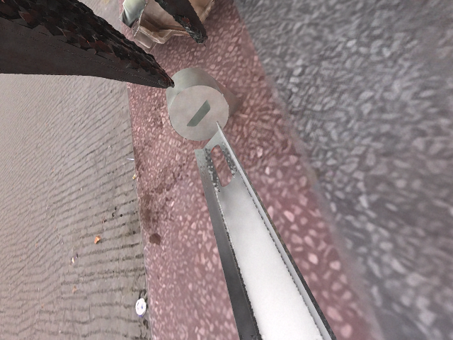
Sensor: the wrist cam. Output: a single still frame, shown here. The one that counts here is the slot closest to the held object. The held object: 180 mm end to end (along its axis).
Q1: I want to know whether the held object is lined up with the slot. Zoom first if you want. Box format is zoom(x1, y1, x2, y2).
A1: zoom(120, 100, 310, 290)
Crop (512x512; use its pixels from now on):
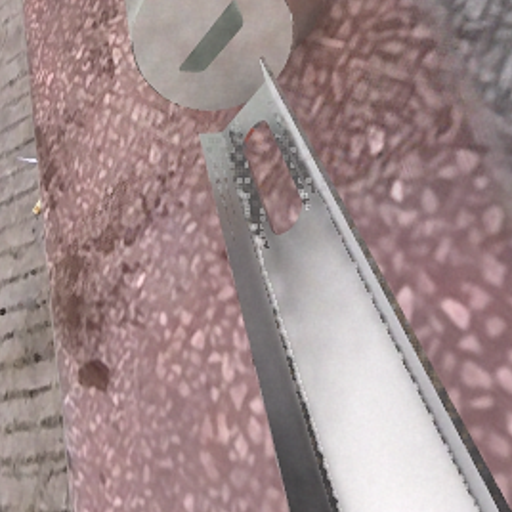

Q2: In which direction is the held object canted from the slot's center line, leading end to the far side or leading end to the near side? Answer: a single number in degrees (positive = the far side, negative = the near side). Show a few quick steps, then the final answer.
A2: Leading end at (238, 102)
50 mm back along its center line: (296, 253)
If it were straight, that would be at (303, 280)
The difference has a component of 25.5 px to the near side
At about 4.61 px/mm, that's 25.5 / 4.61 = 5.5 mm
Its back end leans asin(5.5 / 50) = 6° that way, so its leading end points to the far side
Final answer: 6

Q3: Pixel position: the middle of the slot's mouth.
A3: (215, 41)

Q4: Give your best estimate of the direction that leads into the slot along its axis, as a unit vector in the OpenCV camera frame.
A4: [-0.25, -0.62, 0.74]

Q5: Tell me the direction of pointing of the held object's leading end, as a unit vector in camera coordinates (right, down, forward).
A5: [-0.23, -0.54, 0.81]

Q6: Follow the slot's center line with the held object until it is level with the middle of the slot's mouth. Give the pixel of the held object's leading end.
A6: (215, 39)
